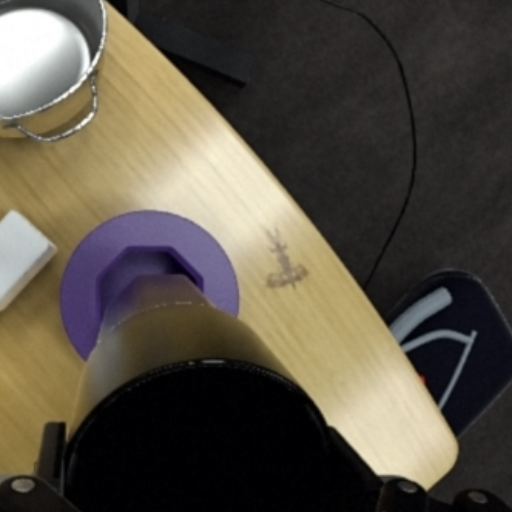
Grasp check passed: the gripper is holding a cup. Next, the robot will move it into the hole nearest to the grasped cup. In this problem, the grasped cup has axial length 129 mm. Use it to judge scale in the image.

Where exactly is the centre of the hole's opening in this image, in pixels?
(149, 299)
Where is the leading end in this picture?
(160, 325)
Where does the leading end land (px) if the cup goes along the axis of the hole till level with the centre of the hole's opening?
(156, 321)
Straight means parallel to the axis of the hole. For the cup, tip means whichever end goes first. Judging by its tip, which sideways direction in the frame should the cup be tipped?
Right
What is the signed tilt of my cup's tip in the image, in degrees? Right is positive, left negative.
-3°
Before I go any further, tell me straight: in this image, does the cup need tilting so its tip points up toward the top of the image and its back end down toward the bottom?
No
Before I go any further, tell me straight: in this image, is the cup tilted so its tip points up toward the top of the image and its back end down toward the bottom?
Yes
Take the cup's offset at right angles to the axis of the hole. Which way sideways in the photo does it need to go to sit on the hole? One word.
left
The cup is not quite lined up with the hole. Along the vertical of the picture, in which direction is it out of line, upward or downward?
Downward
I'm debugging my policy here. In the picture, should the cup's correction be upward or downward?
Upward
